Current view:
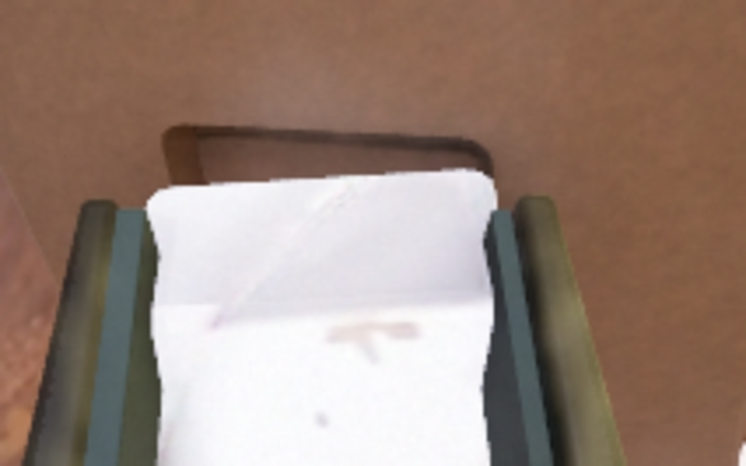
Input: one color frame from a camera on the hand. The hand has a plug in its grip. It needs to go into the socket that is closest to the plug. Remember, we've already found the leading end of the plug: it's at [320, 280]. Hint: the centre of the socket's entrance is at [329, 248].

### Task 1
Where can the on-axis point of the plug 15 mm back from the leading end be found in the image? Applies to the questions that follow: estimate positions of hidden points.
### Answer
[320, 374]

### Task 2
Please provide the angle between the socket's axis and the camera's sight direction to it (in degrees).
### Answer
51

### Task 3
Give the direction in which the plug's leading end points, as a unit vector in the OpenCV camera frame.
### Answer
[0.01, -0.61, 0.79]

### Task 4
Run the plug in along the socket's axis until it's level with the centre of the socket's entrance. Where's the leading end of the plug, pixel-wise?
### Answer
[334, 237]

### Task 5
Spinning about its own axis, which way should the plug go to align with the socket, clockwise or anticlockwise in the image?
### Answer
It should go anticlockwise.

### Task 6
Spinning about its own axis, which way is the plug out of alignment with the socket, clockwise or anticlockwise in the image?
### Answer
It's out clockwise.

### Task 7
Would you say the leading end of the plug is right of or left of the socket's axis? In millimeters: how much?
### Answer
0 mm

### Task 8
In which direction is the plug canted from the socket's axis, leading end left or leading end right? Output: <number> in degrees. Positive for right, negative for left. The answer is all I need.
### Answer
-14

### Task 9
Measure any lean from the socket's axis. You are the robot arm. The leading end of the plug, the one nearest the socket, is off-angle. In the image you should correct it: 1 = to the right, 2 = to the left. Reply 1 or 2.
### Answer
1

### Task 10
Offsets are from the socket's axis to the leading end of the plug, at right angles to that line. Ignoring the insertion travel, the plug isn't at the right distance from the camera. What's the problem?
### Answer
It's too close to the camera.

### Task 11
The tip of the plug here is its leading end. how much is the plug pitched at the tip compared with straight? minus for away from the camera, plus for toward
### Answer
-3°

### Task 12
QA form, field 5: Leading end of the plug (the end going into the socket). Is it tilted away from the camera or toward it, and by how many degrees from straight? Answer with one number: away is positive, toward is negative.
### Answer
3°

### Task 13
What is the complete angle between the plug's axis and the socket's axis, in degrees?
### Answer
14
